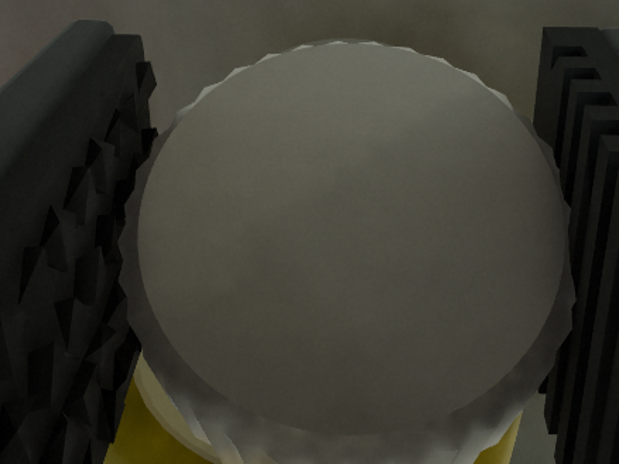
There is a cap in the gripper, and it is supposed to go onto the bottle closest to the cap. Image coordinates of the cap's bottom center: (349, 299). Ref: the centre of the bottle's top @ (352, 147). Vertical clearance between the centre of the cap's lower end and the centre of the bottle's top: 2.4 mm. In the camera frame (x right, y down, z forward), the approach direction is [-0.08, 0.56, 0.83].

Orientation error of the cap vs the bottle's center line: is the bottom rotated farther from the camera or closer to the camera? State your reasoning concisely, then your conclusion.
Bottom at (349, 299)
10 mm back along its center line: (351, 248)
If it were straight, that would be at (360, 242)
The difference has a component of 7.9 px closer to the camera
At about 13.11 px/mm, that's 7.9 / 13.11 = 0.6 mm
Its upper end leans asin(0.6 / 10) = 3° that way, so its bottom points farther from the camera
So: farther
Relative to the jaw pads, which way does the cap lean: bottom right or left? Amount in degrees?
left, 1°
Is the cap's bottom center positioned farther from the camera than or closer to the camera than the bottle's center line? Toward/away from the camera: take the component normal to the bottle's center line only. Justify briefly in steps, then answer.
Bottom at (349, 299), bottle at (352, 147)
Gap along the axis ≈ 2.4 mm
Pushed straight on, it lands at (347, 311)
Its miss has a component of 162.0 px closer to the camera
Scale that way ≈ 10.47 px/mm
Offset = 162.0 / 10.47 = 15.5 mm
So: closer
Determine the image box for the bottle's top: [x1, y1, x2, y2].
[211, 38, 491, 277]
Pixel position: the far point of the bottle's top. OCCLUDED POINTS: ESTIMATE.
(370, 39)
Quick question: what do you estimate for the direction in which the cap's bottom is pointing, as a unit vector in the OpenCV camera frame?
[-0.02, 0.51, 0.86]
